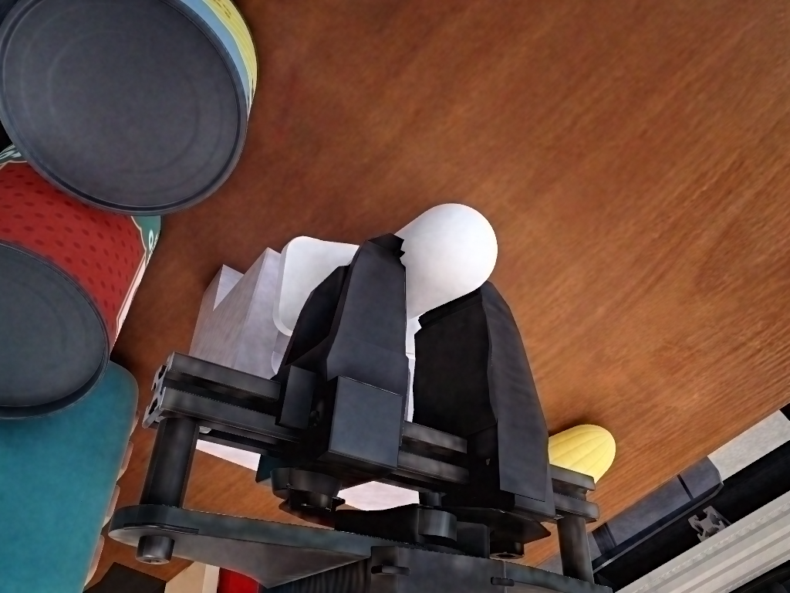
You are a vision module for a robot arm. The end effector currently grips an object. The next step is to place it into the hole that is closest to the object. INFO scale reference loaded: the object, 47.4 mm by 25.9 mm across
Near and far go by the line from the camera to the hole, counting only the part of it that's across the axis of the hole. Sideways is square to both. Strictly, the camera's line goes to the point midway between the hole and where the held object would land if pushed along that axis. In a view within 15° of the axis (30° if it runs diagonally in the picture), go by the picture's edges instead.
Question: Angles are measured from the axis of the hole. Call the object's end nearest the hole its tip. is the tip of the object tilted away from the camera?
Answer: yes
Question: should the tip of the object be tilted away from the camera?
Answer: no
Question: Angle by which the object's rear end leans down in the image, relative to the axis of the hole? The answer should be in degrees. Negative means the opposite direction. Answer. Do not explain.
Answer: 7.3
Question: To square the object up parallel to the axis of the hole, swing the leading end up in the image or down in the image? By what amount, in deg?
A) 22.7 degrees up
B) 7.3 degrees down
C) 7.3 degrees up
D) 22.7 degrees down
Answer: B
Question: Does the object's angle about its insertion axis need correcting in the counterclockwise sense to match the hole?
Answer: No.
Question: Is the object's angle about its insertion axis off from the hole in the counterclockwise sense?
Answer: Yes.
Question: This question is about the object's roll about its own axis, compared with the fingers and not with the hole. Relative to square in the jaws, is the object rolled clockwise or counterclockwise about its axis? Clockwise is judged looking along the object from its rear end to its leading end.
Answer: counterclockwise
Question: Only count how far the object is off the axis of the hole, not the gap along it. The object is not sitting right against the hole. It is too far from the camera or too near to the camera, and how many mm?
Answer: Too near to the camera, by 8.1 mm.
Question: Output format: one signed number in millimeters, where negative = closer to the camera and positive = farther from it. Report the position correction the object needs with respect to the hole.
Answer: 8.1
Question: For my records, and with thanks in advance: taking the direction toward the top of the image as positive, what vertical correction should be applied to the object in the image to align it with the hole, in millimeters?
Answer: -12.3 mm
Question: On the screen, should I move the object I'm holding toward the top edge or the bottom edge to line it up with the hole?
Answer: bottom
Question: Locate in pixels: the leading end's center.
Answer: (359, 302)
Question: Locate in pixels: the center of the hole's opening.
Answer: (346, 367)
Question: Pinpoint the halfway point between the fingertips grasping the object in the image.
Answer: (420, 268)
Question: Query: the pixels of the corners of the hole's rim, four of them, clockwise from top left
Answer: (286, 299), (411, 362), (406, 435), (267, 373)
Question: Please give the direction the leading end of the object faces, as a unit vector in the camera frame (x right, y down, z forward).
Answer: [-0.47, 0.23, 0.85]
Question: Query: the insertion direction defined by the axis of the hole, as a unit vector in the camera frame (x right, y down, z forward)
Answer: [-0.60, 0.50, 0.63]
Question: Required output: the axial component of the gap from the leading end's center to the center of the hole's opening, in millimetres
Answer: 28.8
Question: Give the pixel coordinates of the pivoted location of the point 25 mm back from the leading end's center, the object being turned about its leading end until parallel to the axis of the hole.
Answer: (416, 253)
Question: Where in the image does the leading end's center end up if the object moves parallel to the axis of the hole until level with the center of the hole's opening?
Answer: (305, 349)
